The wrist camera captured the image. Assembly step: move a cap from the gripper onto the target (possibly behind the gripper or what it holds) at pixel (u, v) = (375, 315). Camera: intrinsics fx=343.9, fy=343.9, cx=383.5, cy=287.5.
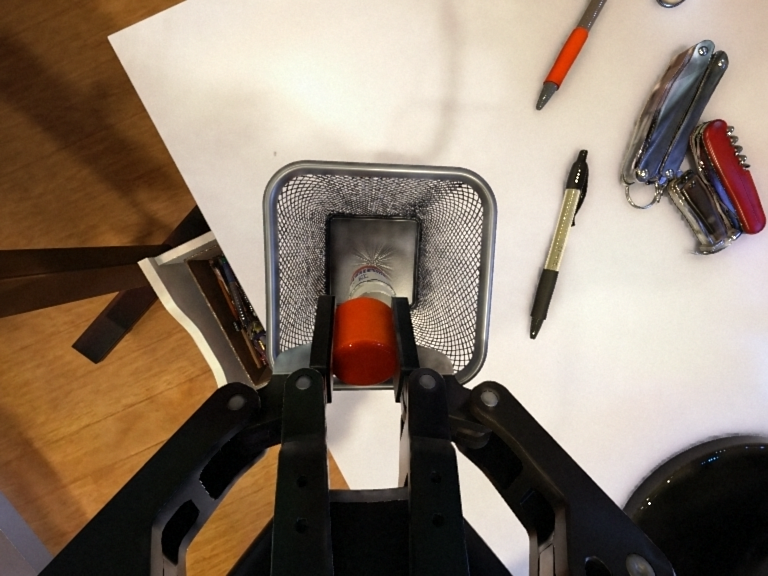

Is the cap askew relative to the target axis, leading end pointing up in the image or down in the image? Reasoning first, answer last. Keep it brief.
Leading end at [363, 321]
20 mm back along its center line: [364, 356]
If it were straight, that would be at [364, 334]
The difference has a component of 24.6 px down in the image
At about 2.53 px/mm, that's 24.6 / 2.53 = 9.7 mm
Its back end leans asin(9.7 / 20) = 29° that way, so its leading end points up in the image
Final answer: Up
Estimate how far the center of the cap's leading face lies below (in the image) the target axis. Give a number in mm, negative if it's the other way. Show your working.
Leading end at [363, 321], target at [375, 315]
Gap along the axis ≈ 9.6 mm
Pushed straight on, it lands at [363, 315]
Its miss has a component of 0.2 px down in the image
Scale that way ≈ 2.12 px/mm
Offset = 0.2 / 2.12 = 0.1 mm
Final answer: +0.1
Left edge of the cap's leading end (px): [332, 321]
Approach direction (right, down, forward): [-0.07, -0.16, 0.98]
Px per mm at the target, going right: 2.2
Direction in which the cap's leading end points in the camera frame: [-0.06, -0.62, 0.78]
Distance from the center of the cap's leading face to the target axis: 5.5 mm
